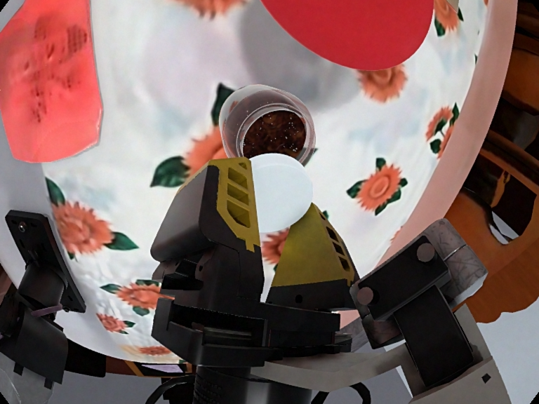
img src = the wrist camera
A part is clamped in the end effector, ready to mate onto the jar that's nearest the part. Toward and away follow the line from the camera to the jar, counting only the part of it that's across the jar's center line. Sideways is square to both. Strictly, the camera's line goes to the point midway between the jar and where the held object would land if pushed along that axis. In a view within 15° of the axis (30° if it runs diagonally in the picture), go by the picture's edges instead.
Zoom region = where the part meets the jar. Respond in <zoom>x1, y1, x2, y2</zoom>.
<zoom>170, 50, 380, 260</zoom>
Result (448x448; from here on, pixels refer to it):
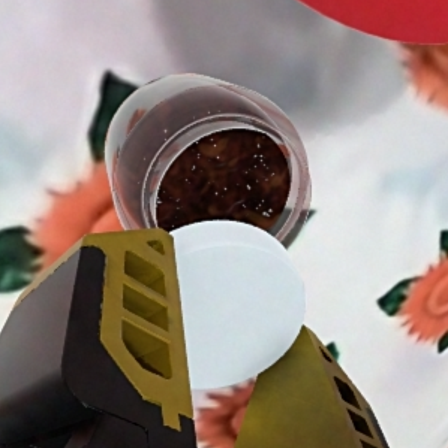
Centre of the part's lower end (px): (210, 301)
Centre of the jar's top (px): (234, 206)
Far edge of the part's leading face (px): (248, 353)
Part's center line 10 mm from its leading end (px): (216, 322)
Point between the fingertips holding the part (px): (228, 288)
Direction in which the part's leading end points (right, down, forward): [-0.20, -0.63, 0.75]
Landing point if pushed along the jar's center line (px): (205, 292)

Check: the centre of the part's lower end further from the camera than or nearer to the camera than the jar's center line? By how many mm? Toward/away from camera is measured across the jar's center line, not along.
Further, 20.4 mm

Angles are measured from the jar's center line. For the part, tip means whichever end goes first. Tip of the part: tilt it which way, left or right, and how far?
6° to the left

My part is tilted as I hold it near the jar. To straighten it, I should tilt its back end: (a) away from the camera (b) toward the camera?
b

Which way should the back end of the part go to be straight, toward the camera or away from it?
Toward the camera, by 2°.
